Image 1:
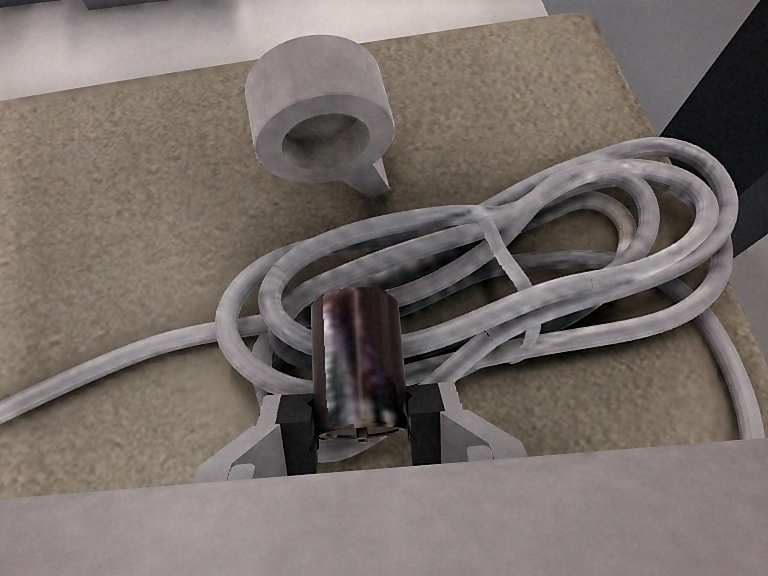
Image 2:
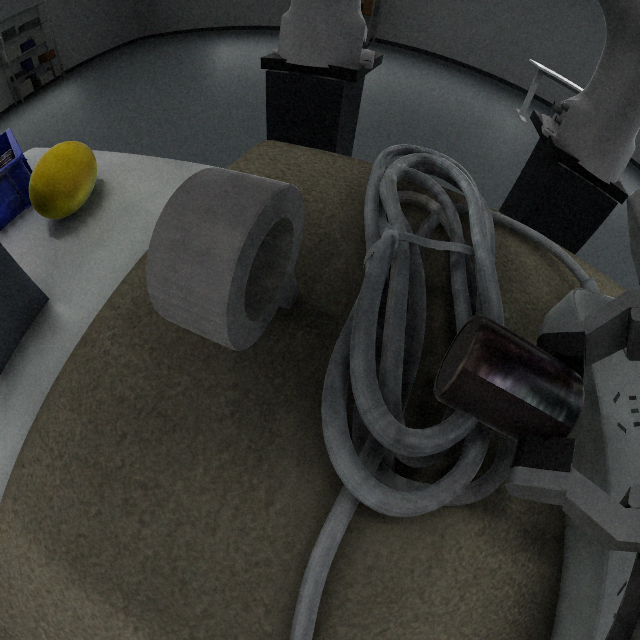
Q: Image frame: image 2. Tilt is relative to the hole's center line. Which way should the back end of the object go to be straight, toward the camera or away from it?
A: Away from the camera, by 5°.
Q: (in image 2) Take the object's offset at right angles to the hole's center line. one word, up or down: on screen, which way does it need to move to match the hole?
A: up
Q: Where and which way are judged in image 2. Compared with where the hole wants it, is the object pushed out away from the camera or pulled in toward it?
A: Pushed out
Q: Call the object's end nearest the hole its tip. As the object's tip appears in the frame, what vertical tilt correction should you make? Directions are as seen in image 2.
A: Tip tilted down
